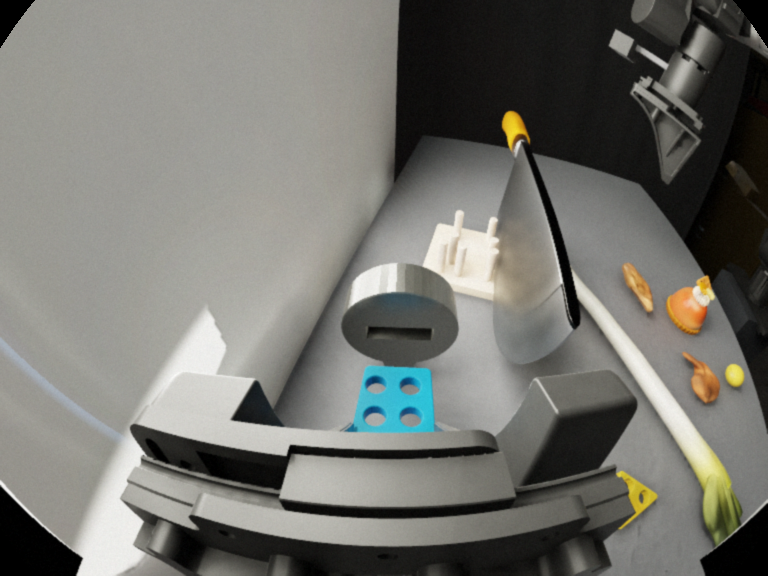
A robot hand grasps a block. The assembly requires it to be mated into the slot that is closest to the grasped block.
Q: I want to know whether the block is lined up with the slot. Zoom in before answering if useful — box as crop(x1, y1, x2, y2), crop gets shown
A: crop(330, 300, 490, 460)
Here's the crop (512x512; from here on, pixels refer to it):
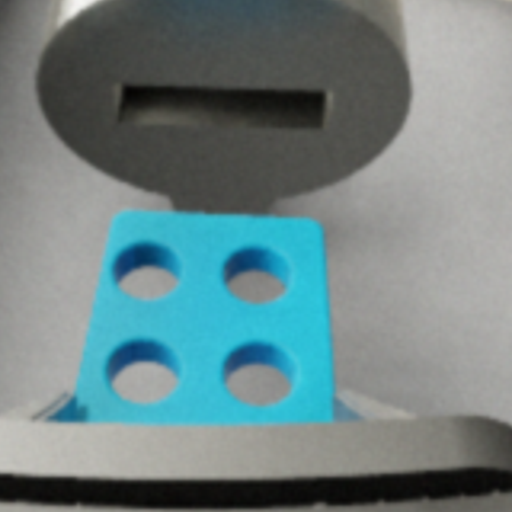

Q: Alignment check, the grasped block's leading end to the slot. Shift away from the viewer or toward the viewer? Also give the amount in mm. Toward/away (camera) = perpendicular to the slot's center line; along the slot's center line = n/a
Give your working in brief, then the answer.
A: Leading end at (216, 225), slot at (222, 107)
Gap along the axis ≈ 29.5 mm
Pushed straight in, it lands at (222, 100)
Its miss has a component of 7.8 px toward the viewer
Scale that way ≈ 2.91 px/mm
Offset = 7.8 / 2.91 = 2.7 mm
So: away, 2.7 mm

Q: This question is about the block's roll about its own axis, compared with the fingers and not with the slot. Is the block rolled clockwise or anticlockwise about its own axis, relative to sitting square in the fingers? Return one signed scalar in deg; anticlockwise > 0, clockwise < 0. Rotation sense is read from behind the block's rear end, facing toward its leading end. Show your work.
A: Across its leading end, its midline runs from (117, 221) to (315, 227)
Square in the fingers, that would run from (117, 221) to (315, 227)
So it's rolled about 0°
So: 0

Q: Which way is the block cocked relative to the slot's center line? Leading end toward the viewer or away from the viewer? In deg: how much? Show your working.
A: If it were straight, the block would be seen about 60° from end-on
It's seen about 55° from end-on
Its rear end leans 60 - 55 = 5° toward the viewer, so its leading end points away from the viewer
So: away, 5°
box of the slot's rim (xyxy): [113, 84, 334, 129]
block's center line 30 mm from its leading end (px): (209, 367)
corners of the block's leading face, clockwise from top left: (115, 207), (317, 214), (313, 240), (118, 234)
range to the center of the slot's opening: 20.7 cm
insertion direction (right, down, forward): [0.07, -0.71, 0.70]
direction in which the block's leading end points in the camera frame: [0.06, -0.64, 0.77]
